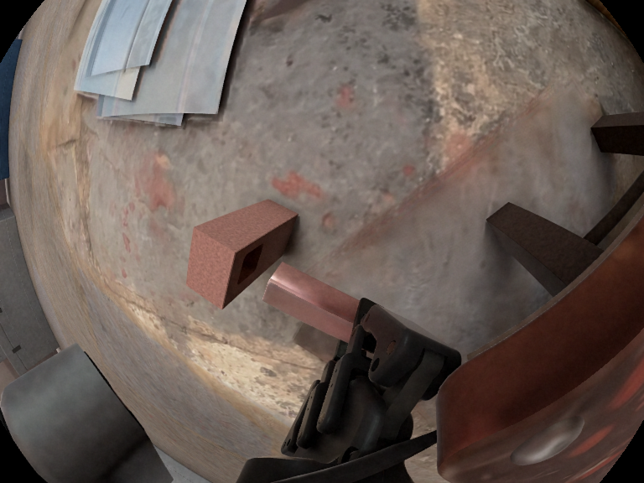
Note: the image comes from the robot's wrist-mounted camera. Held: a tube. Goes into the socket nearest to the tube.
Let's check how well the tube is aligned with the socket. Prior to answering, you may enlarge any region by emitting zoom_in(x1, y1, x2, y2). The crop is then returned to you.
zoom_in(210, 190, 390, 370)
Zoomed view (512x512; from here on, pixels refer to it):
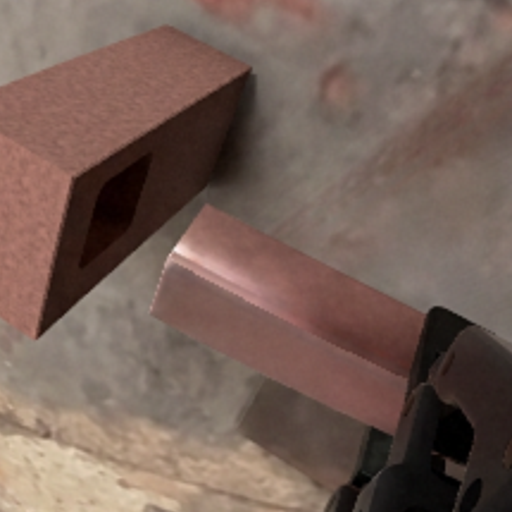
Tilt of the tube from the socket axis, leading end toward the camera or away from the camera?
Toward
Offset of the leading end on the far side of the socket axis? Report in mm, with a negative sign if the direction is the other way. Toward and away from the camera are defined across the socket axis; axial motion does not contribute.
4
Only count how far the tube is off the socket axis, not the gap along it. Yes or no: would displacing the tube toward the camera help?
Yes
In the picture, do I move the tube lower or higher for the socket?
Move it higher in the picture.
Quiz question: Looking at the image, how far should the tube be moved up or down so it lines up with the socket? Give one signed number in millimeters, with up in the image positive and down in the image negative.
+3 mm
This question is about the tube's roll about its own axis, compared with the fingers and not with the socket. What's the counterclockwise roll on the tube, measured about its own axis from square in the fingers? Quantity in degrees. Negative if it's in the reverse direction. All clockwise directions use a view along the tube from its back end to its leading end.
11
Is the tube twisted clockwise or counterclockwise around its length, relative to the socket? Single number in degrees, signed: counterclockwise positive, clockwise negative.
11
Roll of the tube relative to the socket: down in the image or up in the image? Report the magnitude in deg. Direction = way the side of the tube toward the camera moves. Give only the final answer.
Down, 11°
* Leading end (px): (177, 258)
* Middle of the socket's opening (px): (116, 209)
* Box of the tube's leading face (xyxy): [147, 198, 209, 318]
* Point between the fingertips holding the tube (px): (437, 366)
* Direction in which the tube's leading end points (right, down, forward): [-0.89, -0.45, 0.03]
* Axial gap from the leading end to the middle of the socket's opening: 19 mm
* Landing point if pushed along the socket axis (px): (114, 222)
